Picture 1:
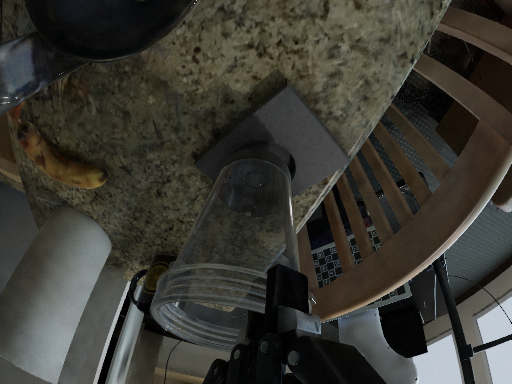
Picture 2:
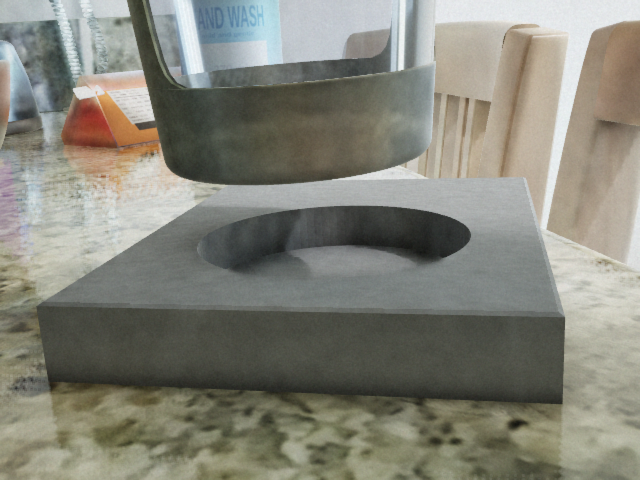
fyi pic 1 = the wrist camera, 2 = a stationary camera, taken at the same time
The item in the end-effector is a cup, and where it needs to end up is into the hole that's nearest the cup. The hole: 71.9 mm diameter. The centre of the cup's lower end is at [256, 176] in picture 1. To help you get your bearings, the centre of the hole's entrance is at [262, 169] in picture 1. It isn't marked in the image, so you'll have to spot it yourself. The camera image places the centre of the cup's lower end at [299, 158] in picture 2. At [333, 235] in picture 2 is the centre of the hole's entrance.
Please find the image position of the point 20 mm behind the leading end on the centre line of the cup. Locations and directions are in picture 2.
[292, 80]
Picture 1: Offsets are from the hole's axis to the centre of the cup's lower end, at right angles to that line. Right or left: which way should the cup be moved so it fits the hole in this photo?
right
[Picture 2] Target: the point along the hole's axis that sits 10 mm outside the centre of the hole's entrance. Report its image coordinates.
[331, 199]
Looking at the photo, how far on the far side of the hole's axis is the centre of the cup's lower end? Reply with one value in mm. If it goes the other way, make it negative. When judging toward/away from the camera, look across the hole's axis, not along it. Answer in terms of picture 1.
-6
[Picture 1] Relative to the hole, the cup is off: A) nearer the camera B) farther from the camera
A
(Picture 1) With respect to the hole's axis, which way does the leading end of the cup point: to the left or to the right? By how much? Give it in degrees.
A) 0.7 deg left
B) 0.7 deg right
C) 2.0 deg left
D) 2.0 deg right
D
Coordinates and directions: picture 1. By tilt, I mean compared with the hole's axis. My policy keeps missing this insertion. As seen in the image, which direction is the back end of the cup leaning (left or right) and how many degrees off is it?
Left, 2.0 degrees
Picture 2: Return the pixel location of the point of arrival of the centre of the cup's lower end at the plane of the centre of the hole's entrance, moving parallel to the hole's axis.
[304, 235]
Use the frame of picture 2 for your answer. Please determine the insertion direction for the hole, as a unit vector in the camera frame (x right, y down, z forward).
[0.06, 0.96, 0.26]
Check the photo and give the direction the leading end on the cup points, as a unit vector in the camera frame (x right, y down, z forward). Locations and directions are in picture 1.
[0.11, -0.65, 0.75]
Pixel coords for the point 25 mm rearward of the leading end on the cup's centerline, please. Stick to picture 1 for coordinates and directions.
[253, 192]
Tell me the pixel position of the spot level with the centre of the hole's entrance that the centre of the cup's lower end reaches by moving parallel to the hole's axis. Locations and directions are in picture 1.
[257, 164]
